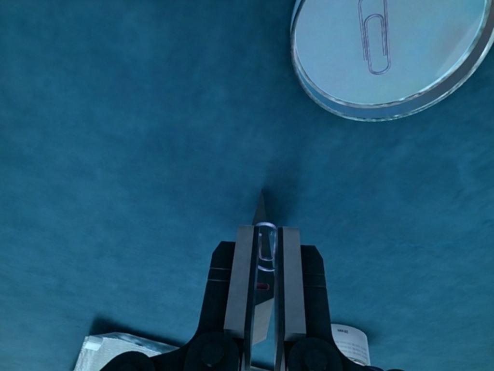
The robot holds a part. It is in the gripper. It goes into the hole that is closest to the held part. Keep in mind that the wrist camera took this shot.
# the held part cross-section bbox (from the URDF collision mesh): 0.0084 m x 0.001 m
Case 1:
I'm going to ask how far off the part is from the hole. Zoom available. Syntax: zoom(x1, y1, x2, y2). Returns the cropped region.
zoom(210, 200, 320, 310)
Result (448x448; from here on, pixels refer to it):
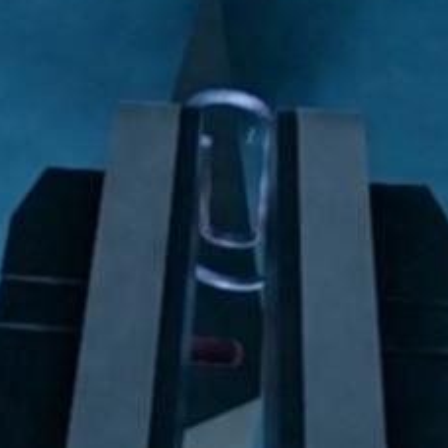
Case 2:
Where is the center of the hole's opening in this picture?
x=184, y=348
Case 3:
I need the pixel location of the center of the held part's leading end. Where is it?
x=228, y=285
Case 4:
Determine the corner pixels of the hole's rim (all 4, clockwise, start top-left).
x=134, y=332, x=236, y=342, x=235, y=365, x=132, y=355
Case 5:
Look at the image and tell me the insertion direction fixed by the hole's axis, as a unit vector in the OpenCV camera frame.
[-0.04, 0.68, 0.73]
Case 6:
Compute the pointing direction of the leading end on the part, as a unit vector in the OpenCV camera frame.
[0.01, 0.68, 0.73]
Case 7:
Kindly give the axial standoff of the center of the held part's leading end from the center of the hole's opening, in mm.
11.1 mm
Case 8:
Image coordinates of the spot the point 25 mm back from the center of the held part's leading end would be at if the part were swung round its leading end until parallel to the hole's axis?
x=252, y=122
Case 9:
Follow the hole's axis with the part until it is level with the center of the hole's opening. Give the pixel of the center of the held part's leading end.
x=219, y=345
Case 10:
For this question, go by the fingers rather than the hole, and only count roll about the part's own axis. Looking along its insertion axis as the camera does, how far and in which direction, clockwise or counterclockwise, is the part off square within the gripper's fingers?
It's 7° clockwise off square in the fingers.
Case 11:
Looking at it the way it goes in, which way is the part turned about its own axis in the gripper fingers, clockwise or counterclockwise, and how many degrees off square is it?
7° clockwise
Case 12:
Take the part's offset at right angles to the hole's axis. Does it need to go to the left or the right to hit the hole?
left
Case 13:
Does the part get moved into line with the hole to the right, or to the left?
left
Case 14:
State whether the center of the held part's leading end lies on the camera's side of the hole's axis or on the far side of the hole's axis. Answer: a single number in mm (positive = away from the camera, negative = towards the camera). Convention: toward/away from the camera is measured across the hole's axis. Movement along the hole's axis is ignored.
0.9
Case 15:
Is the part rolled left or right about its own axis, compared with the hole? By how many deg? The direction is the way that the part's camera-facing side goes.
left, 7 deg
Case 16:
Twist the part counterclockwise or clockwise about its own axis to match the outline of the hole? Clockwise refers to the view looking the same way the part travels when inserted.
counterclockwise
